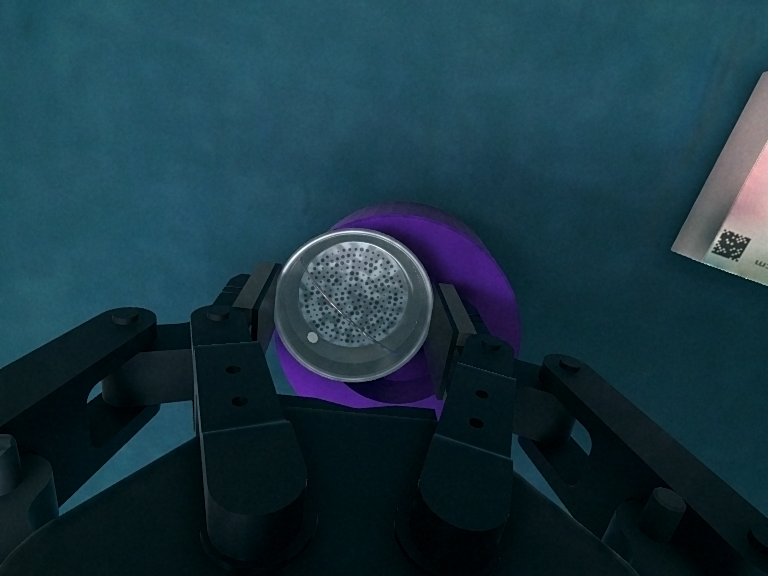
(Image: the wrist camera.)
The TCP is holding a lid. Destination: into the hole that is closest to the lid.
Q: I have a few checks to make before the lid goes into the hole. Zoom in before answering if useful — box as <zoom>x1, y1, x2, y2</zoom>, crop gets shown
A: <zoom>250, 140, 610, 500</zoom>
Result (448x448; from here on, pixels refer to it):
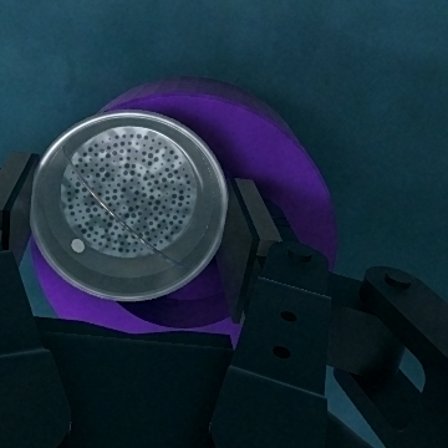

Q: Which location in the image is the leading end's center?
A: [129, 194]

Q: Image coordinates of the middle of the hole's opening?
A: [180, 247]

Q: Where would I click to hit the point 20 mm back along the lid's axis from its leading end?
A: [129, 216]

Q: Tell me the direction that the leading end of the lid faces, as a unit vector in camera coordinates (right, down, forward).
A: [-0.07, -0.26, 0.96]

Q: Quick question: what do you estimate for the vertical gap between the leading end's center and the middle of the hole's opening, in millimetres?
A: 2.9

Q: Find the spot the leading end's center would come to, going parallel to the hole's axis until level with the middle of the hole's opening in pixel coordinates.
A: [130, 191]

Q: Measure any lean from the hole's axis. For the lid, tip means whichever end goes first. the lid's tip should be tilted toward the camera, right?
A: yes

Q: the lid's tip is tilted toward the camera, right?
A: no

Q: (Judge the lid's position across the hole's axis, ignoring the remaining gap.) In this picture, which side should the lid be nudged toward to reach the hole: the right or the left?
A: It should be nudged toward the right.

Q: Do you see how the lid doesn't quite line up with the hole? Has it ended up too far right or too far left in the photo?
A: It's ended up too far left.

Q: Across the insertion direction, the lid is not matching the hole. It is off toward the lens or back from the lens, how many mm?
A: Toward the lens, 12.6 mm.

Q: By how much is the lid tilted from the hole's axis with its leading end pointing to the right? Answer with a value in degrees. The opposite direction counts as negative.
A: -8
